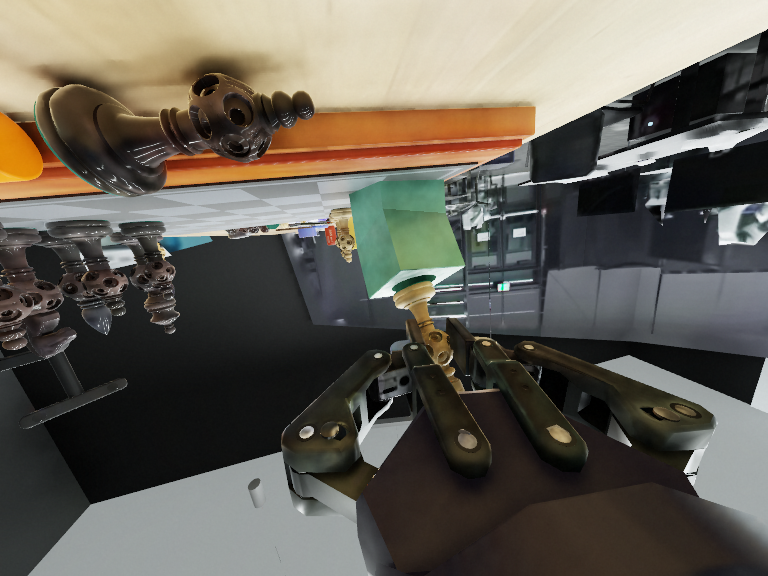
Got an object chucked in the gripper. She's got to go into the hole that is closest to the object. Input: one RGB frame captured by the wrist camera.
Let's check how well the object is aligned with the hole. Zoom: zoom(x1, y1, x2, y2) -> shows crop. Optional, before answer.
zoom(340, 260, 480, 400)
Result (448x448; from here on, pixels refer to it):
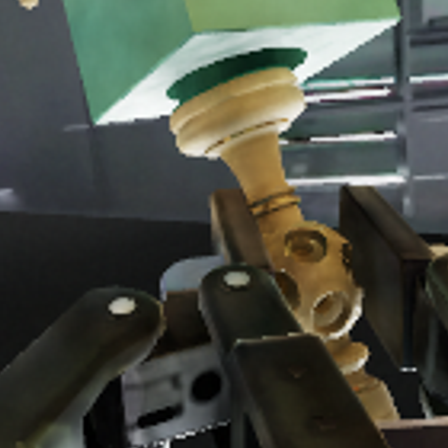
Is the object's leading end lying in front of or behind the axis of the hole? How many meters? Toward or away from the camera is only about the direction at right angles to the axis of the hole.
Unclear from this view: probably between 0.0080 m in front and 0.0050 m behind. I'd look again from closer, or from another side.
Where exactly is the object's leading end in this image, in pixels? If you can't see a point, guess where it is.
(229, 92)
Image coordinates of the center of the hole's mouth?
(236, 76)
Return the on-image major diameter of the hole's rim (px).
147 px
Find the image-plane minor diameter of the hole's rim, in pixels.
38 px
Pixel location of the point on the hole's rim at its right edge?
(308, 54)
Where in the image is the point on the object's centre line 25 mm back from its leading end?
(270, 197)
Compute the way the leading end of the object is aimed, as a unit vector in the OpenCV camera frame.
[-0.32, -0.91, 0.26]
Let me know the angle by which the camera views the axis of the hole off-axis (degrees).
75°
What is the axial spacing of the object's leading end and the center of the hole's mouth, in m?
0.0044 m
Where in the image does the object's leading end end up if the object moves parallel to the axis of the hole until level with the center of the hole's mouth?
(224, 74)
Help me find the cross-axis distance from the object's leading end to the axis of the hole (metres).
0.0055 m
